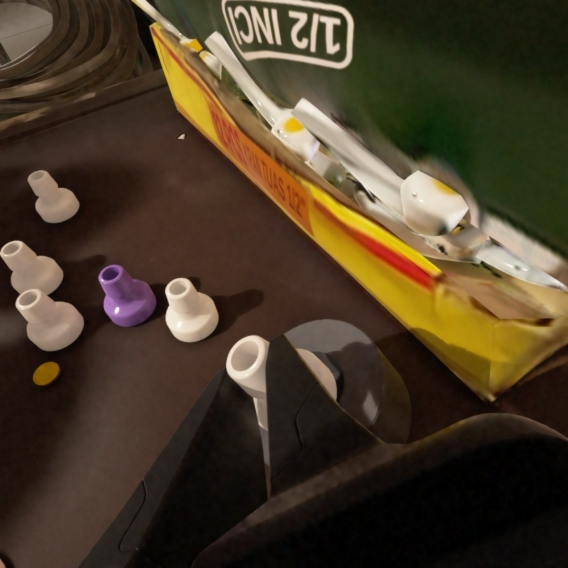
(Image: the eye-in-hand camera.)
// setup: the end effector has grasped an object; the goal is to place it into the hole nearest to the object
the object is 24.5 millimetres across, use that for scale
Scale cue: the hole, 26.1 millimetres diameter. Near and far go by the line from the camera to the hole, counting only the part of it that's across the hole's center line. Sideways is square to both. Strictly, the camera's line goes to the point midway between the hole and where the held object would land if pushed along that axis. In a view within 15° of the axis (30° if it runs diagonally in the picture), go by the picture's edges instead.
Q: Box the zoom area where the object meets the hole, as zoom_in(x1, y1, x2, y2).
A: zoom_in(180, 310, 400, 530)
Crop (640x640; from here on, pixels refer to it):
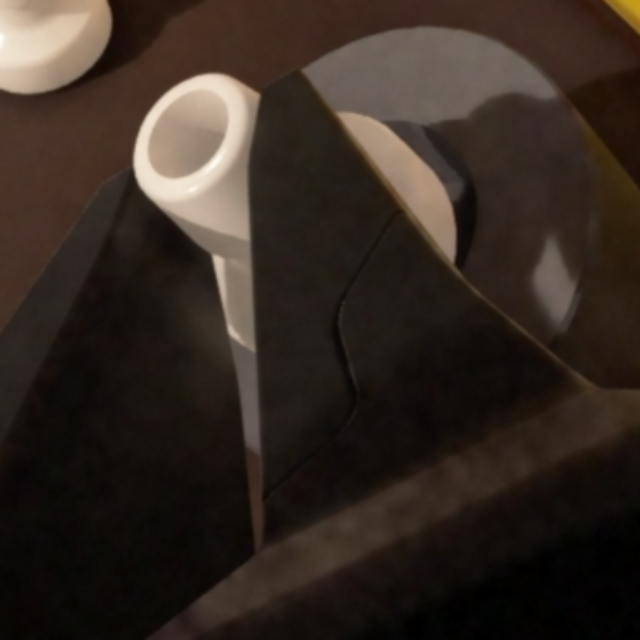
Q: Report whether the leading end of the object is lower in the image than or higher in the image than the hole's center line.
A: lower
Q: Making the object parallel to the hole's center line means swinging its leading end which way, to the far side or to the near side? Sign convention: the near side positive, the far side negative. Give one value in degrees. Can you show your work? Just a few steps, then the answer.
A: Leading end at (347, 258)
20 mm back along its center line: (240, 174)
If it were straight, that would be at (237, 173)
The difference has a component of 3.1 px to the near side
At about 8.0 px/mm, that's 3.1 / 8.0 = 0.4 mm
Its rear end leans asin(0.4 / 20) = 1° that way, so its leading end points to the far side
Final answer: 1
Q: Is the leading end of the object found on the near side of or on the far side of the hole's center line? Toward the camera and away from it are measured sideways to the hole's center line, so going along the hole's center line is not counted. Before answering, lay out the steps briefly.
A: Leading end at (347, 258), hole at (368, 226)
Gap along the axis ≈ 9.1 mm
Pushed straight in, it lands at (389, 291)
Its miss has a component of 55.4 px to the near side
Scale that way ≈ 7.58 px/mm
Offset = 55.4 / 7.58 = 7.3 mm
Final answer: near side
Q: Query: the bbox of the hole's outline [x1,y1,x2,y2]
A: [269, 120, 476, 344]
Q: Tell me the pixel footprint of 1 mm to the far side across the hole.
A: 7.2
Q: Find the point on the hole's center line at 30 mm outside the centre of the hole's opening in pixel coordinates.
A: (215, 99)
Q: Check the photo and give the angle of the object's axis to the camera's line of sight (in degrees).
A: 37°
